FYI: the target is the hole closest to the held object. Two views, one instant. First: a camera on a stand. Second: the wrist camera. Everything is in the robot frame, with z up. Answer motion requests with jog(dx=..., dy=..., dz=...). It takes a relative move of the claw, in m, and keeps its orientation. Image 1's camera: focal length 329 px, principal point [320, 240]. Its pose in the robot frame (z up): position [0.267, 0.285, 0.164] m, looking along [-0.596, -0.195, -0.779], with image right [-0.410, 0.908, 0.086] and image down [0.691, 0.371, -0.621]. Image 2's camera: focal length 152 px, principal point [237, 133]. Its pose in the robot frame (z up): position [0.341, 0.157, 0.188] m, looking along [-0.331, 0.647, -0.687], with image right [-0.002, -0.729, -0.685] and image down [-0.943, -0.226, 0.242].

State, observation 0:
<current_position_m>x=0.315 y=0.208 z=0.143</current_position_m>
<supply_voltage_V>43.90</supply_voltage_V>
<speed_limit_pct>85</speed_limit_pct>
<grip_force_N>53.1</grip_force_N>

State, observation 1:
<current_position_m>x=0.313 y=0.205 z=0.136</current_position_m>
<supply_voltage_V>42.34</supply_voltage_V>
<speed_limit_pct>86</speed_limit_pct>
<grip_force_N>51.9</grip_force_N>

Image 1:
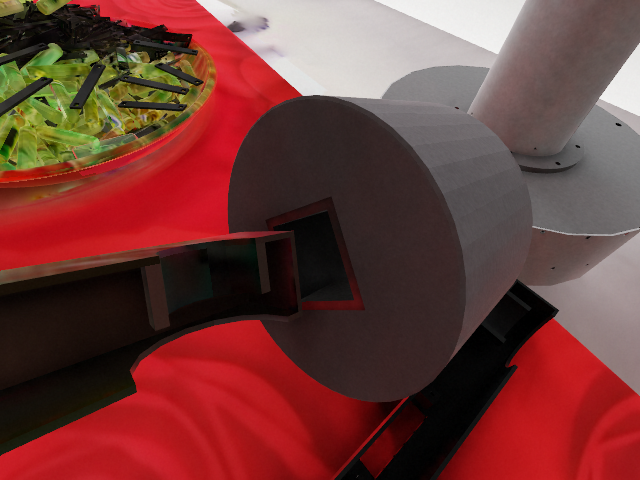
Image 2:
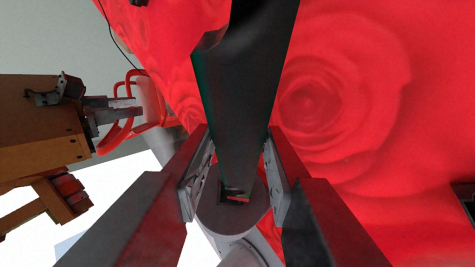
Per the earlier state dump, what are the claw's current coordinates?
x=0.313 y=0.205 z=0.136
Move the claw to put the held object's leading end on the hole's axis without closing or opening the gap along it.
jog(dx=0.001, dy=0.007, dz=0.008)
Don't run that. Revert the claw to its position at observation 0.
jog(dx=0.002, dy=0.003, dz=0.007)
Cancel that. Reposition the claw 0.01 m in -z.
jog(dx=0.000, dy=0.000, dz=-0.010)
